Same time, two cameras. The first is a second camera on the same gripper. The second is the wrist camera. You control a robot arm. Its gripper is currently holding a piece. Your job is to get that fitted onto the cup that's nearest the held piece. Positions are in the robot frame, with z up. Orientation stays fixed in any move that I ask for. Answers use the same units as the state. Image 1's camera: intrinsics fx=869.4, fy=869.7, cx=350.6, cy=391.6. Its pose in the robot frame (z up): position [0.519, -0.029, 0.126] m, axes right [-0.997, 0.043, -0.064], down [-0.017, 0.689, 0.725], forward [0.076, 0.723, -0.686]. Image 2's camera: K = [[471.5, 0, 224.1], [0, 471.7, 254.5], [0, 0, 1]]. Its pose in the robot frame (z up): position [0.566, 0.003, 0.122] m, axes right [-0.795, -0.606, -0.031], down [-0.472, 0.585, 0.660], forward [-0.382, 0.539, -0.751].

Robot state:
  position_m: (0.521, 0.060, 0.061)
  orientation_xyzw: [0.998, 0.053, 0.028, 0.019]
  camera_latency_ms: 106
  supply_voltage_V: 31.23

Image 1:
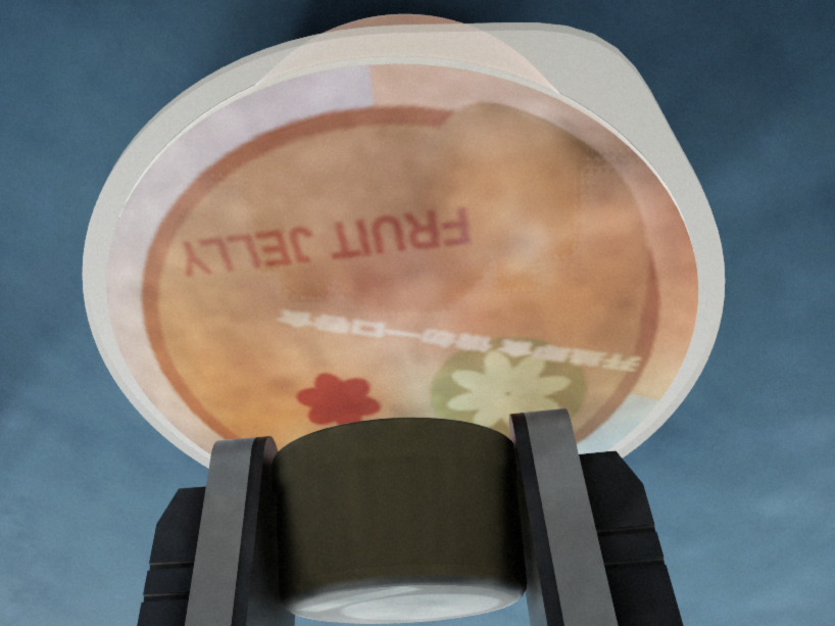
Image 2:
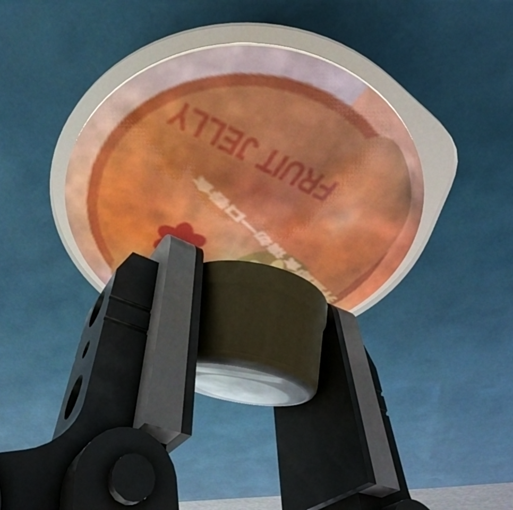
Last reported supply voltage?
31.23 V

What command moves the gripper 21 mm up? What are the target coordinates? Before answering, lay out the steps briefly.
Now at (0.521, 0.060, 0.061)
Move by (0.000, 0.000, 0.021)
x: 0.521 + 0.000 = 0.521
y: 0.060 + 0.000 = 0.060
z: 0.061 + 0.021 = 0.082
=> (0.521, 0.060, 0.082)
